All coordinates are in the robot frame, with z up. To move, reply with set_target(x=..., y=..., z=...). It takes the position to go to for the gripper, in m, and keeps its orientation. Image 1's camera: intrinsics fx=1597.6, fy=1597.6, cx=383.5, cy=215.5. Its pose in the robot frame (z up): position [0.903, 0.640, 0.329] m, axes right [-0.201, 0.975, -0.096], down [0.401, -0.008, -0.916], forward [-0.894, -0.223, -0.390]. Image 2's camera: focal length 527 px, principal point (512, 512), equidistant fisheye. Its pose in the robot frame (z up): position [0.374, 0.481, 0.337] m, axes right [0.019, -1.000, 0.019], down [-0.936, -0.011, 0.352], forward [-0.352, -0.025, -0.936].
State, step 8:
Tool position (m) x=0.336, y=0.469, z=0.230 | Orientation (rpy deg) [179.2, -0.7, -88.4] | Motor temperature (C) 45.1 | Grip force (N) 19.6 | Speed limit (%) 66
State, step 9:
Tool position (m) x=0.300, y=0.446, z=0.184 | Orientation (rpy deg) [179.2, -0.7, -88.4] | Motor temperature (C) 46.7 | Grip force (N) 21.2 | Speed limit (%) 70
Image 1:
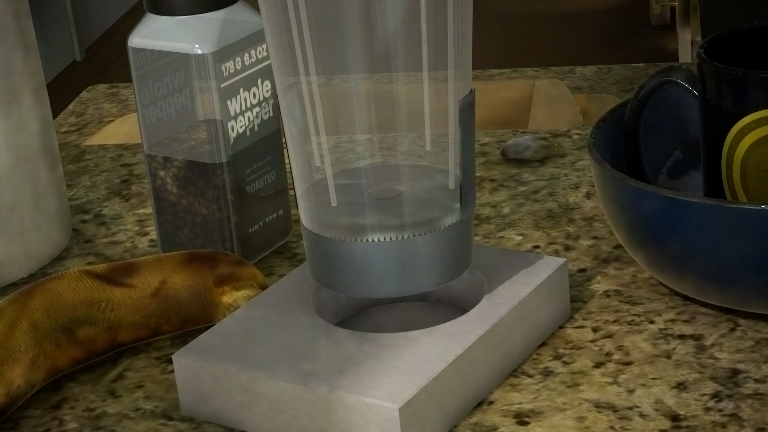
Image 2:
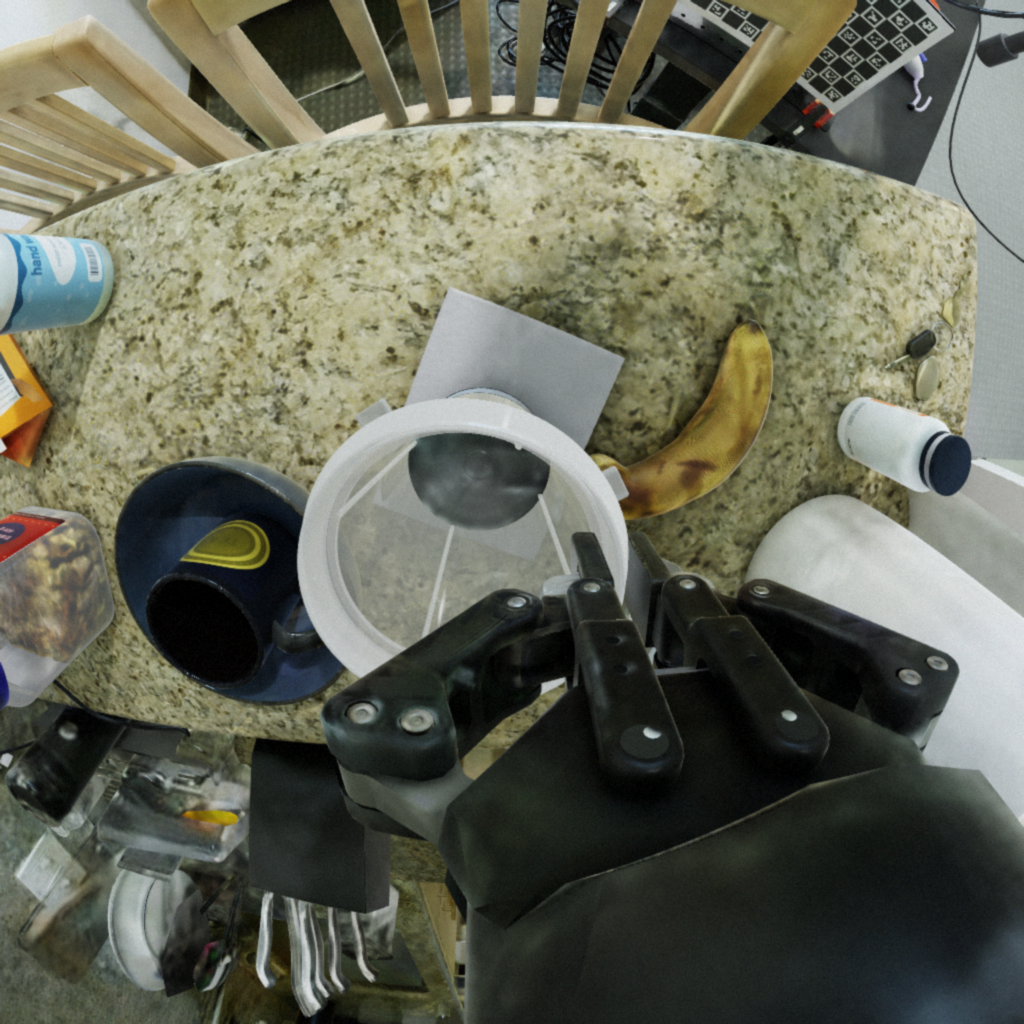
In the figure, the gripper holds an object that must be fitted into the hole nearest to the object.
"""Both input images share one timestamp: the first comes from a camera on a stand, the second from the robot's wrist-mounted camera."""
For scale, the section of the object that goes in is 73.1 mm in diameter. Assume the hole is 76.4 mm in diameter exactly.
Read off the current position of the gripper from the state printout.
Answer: x=0.300, y=0.446, z=0.184

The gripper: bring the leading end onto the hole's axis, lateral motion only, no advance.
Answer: set_target(x=0.295, y=0.447, z=0.184)

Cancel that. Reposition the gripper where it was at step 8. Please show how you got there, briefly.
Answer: Now at x=0.300, y=0.446, z=0.184
Move by x=0.036, y=0.023, z=0.046
x: 0.300 + 0.036 = 0.336
y: 0.446 + 0.023 = 0.469
z: 0.184 + 0.046 = 0.230
Final answer: set_target(x=0.336, y=0.469, z=0.230)

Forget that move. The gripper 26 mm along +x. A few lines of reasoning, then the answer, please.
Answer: Now at x=0.300, y=0.446, z=0.184
Move by x=0.026, y=0.000, z=0.000
x: 0.300 + 0.026 = 0.326
y: 0.446 + 0.000 = 0.446
z: 0.184 + 0.000 = 0.184
Final answer: set_target(x=0.326, y=0.446, z=0.184)
